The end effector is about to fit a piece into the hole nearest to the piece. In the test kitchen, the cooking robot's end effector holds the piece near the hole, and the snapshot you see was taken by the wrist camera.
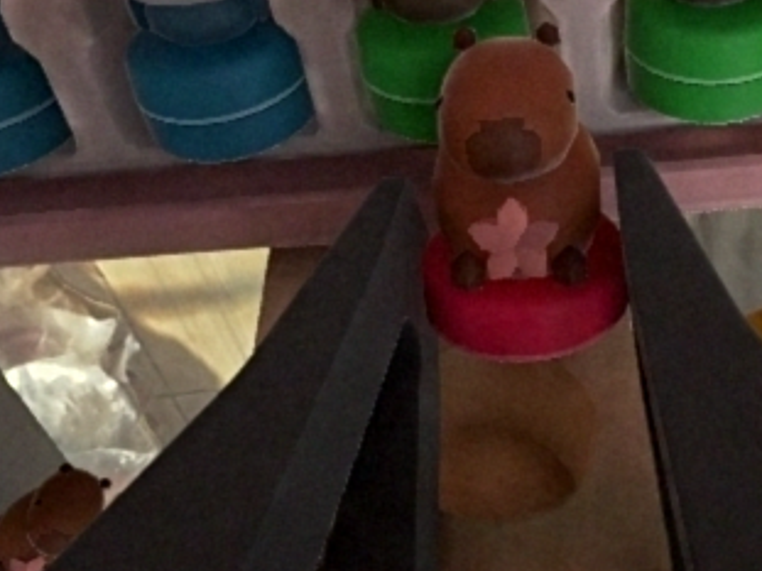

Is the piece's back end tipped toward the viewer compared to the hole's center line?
No
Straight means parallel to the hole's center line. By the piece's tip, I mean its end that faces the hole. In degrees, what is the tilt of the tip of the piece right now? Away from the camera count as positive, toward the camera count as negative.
-7°
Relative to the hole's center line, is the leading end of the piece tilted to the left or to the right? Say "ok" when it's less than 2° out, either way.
Right
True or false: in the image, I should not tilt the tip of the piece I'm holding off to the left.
False
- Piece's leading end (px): [527, 292]
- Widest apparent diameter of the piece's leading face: 207 px
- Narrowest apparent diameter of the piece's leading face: 128 px
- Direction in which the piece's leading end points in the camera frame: [0.06, 0.87, 0.49]
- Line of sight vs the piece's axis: 52°
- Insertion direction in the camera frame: [-0.10, 0.80, 0.60]
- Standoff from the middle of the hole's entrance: 23.0 mm
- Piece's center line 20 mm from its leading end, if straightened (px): [543, 148]
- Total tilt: 11°
